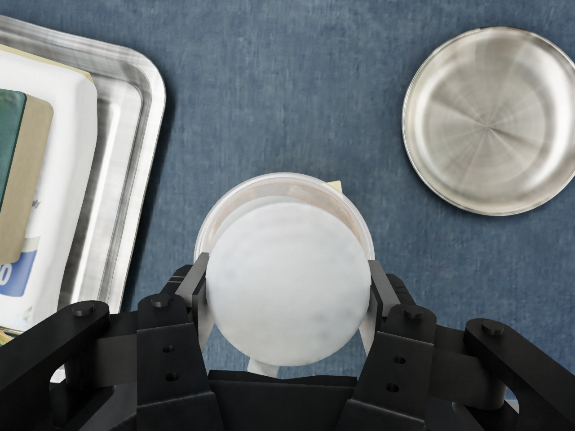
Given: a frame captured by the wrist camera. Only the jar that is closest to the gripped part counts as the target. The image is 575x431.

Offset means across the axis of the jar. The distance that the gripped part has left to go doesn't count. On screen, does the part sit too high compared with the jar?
No
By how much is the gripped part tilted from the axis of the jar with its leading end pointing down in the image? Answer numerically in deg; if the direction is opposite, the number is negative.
-2.7
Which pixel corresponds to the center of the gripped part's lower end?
x=288, y=278
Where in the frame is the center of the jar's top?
x=276, y=264
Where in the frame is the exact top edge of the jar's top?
x=276, y=195
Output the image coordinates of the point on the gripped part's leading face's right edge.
x=366, y=278
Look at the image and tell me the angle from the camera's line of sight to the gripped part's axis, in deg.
12.5
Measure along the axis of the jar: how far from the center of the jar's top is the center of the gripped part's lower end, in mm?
Unclear when looking along the axis: probably 0 to 13 mm. A look from the side would help.
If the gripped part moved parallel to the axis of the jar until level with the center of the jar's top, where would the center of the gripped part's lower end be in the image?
x=288, y=275
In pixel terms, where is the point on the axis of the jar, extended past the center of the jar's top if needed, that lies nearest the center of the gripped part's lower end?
x=275, y=267
